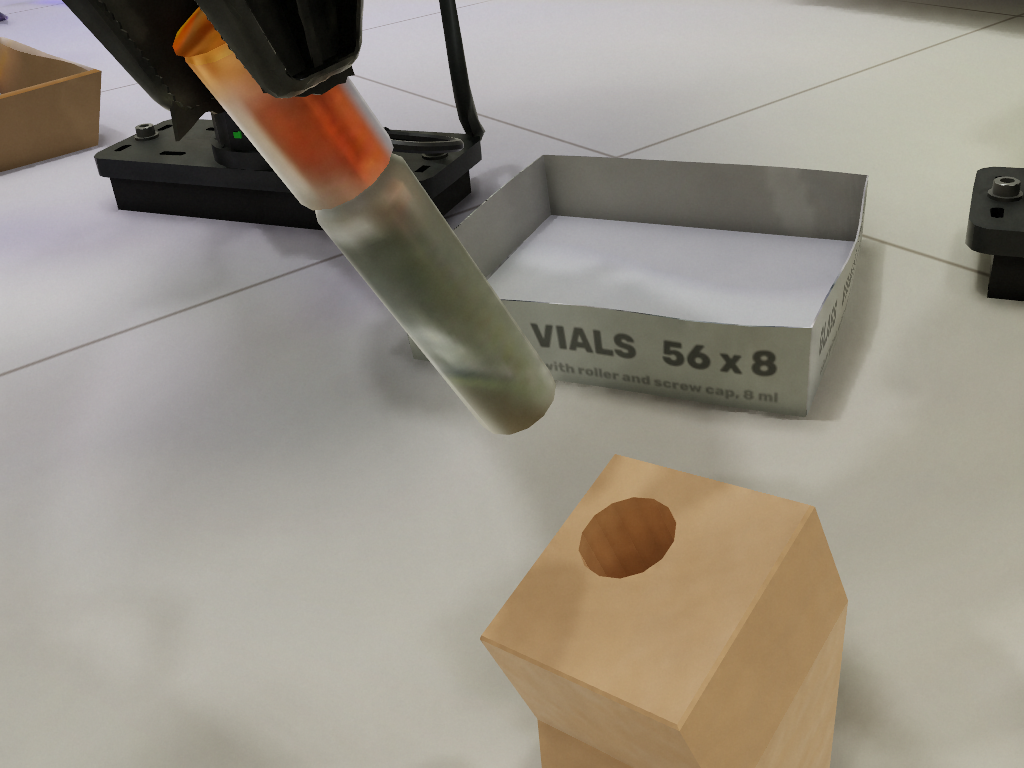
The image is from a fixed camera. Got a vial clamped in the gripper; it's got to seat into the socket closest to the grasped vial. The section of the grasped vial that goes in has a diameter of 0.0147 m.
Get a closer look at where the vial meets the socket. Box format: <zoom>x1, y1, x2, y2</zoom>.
<zoom>210, 178, 800, 768</zoom>
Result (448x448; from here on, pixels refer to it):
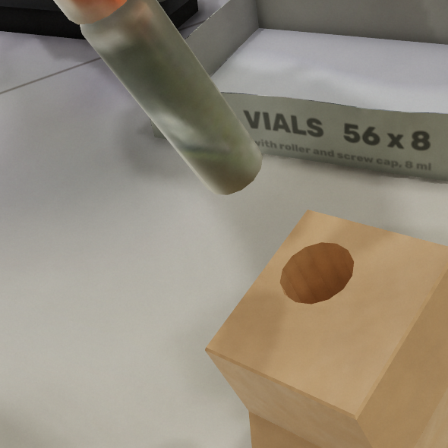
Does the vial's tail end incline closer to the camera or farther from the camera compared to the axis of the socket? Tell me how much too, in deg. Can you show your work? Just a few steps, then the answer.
If it were straight, the vial would be seen about 53° from end-on
It's seen about 46° from end-on
Its tail end leans 53 - 46 = 7° closer to the camera, so its leading end points farther from the camera
=> 7° closer
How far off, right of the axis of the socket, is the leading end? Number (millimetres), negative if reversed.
-5.3
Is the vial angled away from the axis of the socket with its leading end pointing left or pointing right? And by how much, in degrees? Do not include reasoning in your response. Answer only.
5° right
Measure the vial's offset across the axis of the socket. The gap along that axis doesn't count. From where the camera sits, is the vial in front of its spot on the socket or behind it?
behind
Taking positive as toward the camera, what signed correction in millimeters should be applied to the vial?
+11.1 mm
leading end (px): (234, 170)
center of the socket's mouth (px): (316, 272)
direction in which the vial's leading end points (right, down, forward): [0.44, 0.59, 0.68]
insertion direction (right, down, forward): [0.39, 0.71, 0.59]
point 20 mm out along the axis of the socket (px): (286, 215)
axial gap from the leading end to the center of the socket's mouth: 29.0 mm
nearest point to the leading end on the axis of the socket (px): (271, 186)
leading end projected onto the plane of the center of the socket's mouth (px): (280, 253)
